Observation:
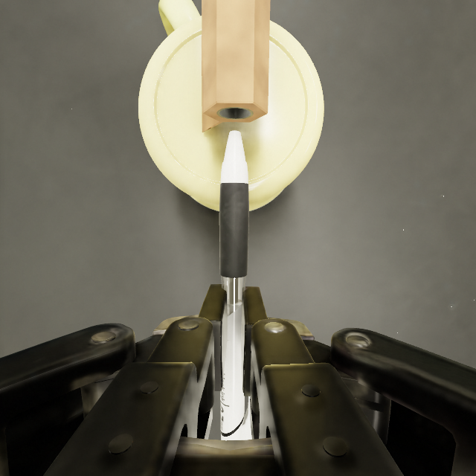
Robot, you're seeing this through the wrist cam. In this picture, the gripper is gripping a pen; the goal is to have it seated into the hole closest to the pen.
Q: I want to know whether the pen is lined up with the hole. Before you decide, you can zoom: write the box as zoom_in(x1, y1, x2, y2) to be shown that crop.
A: zoom_in(160, 80, 310, 230)
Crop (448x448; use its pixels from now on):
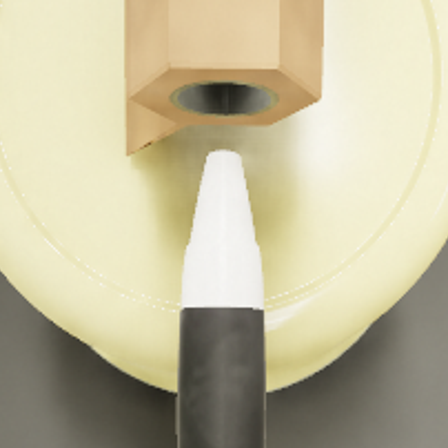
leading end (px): (223, 154)
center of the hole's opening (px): (224, 99)
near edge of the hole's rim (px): (224, 82)
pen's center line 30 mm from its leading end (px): (221, 401)
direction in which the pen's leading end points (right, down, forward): [0.01, -0.99, -0.12]
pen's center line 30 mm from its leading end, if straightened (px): (221, 401)
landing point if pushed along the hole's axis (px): (224, 107)

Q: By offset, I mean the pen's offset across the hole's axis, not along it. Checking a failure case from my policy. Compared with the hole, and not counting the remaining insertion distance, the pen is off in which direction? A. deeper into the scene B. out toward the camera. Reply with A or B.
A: A
